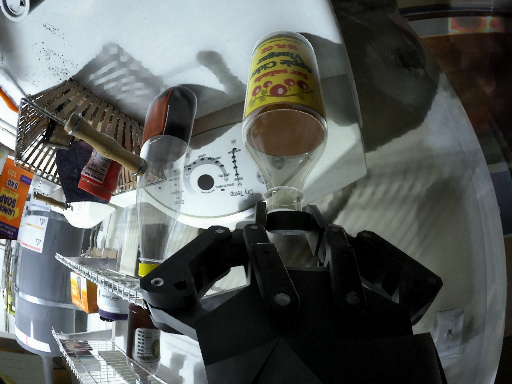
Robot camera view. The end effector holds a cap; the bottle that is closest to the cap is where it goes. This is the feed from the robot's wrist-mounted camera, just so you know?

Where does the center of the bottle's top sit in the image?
(283, 214)
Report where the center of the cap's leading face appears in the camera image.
(289, 215)
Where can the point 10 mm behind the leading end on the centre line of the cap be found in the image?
(289, 229)
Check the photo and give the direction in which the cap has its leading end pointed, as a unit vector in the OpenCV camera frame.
[0.05, -0.95, 0.29]
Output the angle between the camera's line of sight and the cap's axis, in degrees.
79 degrees
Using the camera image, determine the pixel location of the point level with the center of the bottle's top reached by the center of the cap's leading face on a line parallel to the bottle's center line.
(289, 213)
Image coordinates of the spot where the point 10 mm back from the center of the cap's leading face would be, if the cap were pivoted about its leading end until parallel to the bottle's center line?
(289, 229)
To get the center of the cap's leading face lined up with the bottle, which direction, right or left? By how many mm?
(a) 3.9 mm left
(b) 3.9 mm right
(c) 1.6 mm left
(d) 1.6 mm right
a
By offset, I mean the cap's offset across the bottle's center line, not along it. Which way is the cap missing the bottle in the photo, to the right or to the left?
It's missing it to the right.
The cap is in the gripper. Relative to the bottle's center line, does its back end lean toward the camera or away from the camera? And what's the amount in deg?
Away, 4 degrees
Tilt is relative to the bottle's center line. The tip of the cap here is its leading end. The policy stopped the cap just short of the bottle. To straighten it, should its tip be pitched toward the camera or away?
Its tip should be pitched away from the camera.
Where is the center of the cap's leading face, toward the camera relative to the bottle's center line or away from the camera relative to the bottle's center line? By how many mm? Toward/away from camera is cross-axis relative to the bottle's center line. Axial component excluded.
Hard to tell from this view: probably between 5.0 mm toward and 6.0 mm away. A closer look or another angle would help.
